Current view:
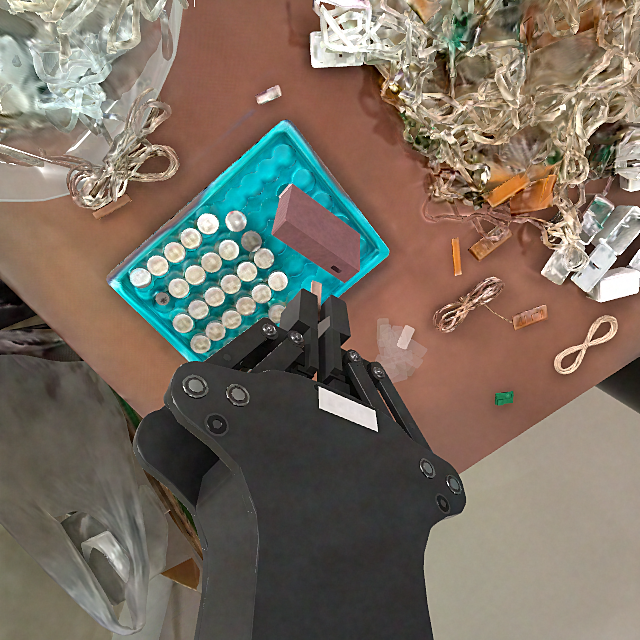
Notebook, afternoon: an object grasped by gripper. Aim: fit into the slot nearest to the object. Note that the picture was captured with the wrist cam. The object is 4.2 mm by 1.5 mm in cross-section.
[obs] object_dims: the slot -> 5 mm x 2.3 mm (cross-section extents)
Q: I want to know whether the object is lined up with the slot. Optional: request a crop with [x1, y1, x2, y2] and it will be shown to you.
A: [260, 220, 360, 320]
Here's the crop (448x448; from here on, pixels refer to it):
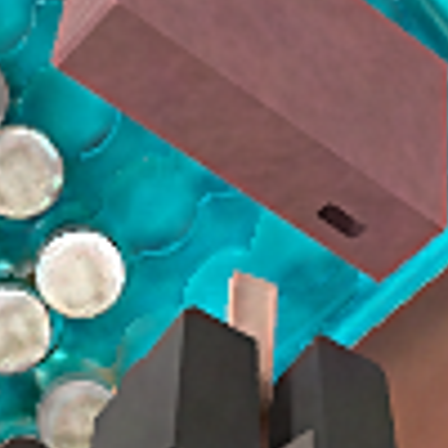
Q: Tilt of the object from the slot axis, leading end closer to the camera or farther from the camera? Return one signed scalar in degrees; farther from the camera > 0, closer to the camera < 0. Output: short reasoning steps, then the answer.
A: Leading end at (253, 282)
10 mm back along its center line: (248, 357)
If it were straight, that would be at (245, 360)
The difference has a component of 2.9 px closer to the camera
At about 8.03 px/mm, that's 2.9 / 8.03 = 0.4 mm
Its rear end leans asin(0.4 / 10) = 2° that way, so its leading end points farther from the camera
Answer: +2
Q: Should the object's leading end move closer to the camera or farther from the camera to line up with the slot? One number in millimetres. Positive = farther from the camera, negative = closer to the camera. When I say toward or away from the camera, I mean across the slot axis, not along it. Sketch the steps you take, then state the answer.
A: Leading end at (253, 282), slot at (341, 221)
Gap along the axis ≈ 15.2 mm
Pushed straight in, it lands at (265, 175)
Its miss has a component of 39.8 px closer to the camera
Scale that way ≈ 7.87 px/mm
Offset = 39.8 / 7.87 = 5.1 mm
Answer: +5.1
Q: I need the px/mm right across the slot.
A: 10.2
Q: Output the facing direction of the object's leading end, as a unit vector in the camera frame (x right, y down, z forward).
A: [0.04, -0.72, 0.70]
